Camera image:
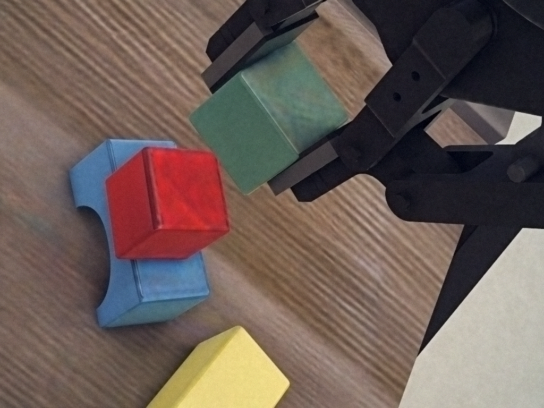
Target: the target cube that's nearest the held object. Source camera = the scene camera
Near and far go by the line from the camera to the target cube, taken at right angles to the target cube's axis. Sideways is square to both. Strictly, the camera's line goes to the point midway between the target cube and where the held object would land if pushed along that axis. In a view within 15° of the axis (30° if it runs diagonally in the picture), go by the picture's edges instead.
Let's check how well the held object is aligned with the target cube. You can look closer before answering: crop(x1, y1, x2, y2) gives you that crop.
crop(90, 10, 370, 290)
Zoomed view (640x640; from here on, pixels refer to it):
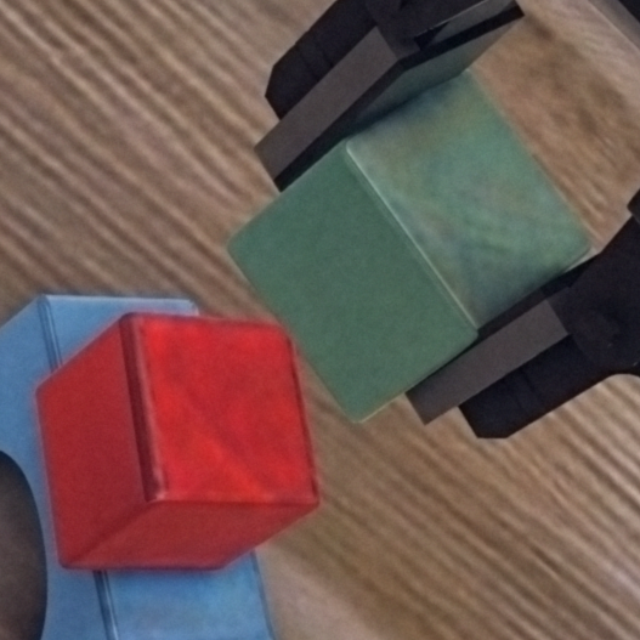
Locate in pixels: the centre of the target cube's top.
[230, 406]
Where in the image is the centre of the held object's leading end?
[348, 292]
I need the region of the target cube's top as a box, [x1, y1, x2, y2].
[130, 303, 327, 506]
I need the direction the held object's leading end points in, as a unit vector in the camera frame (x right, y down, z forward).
[-0.58, 0.38, 0.72]
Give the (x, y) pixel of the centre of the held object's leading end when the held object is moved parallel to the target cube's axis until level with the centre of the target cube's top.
[246, 366]
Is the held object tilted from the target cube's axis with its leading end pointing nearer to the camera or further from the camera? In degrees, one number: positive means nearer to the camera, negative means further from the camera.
1
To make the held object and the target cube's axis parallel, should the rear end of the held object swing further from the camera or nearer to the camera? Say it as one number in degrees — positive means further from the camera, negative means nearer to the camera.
-1
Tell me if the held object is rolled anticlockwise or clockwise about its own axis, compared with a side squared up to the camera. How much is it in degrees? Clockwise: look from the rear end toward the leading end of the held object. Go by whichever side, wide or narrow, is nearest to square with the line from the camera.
2° clockwise
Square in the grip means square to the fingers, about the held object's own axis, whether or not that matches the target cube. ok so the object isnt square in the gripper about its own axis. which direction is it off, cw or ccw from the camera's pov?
ccw
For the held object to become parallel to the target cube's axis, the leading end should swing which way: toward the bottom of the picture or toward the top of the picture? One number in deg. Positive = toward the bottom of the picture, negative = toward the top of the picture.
-1
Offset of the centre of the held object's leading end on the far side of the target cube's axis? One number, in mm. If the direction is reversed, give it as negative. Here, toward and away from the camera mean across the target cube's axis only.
7.0
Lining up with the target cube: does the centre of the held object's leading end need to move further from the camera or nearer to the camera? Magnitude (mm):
7.0 mm nearer
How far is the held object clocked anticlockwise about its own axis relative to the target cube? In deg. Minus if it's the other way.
33
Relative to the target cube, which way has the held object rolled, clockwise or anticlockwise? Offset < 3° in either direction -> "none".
anticlockwise
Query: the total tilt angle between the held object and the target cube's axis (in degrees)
1
